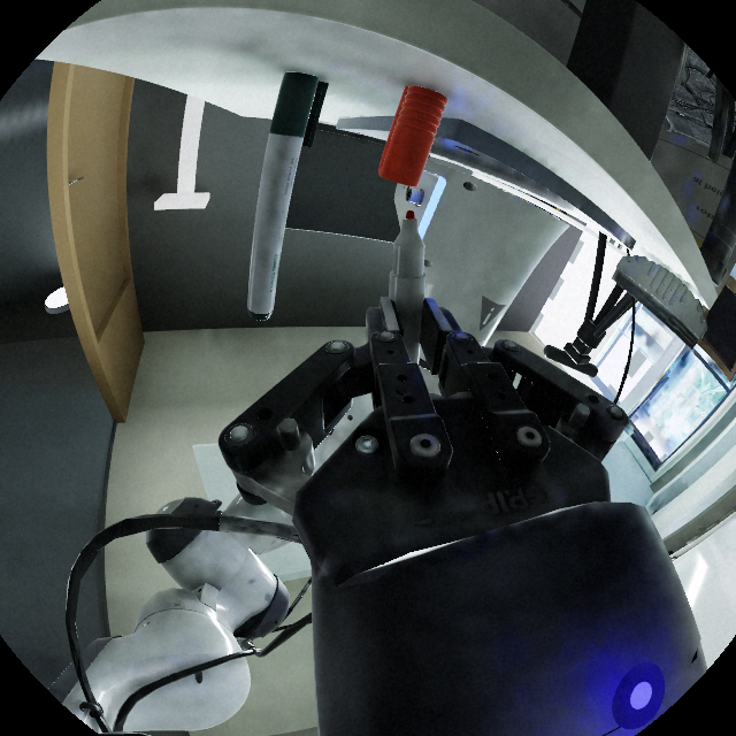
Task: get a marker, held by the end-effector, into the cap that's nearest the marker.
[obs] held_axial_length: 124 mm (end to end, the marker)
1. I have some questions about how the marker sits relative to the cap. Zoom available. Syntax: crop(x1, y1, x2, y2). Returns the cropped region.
crop(350, 140, 470, 260)
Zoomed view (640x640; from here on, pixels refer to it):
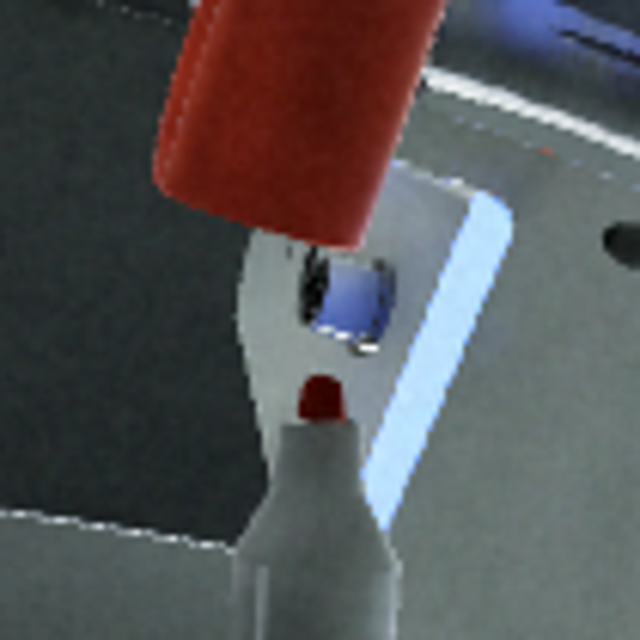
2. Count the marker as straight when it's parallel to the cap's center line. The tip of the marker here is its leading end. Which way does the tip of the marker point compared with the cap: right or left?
Left
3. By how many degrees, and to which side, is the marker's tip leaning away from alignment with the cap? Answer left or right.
15.3 degrees, left
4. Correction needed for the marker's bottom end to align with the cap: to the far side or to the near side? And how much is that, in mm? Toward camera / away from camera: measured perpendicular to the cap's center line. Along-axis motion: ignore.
Hard to tell from this view: somewhere between 11.0 mm to the near side and 12.0 mm to the far side. I'd look again from closer, or from another side.
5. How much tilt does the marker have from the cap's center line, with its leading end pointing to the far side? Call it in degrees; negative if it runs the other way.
5.5
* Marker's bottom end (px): [322, 374]
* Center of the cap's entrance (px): [258, 218]
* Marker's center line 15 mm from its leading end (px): [316, 546]
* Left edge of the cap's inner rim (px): [169, 192]
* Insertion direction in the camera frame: [0.25, -0.73, -0.63]
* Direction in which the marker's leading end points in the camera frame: [0.00, -0.84, -0.55]
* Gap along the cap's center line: 11.7 mm
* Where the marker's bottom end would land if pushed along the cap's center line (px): [364, 247]
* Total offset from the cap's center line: 9.7 mm
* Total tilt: 16.3°
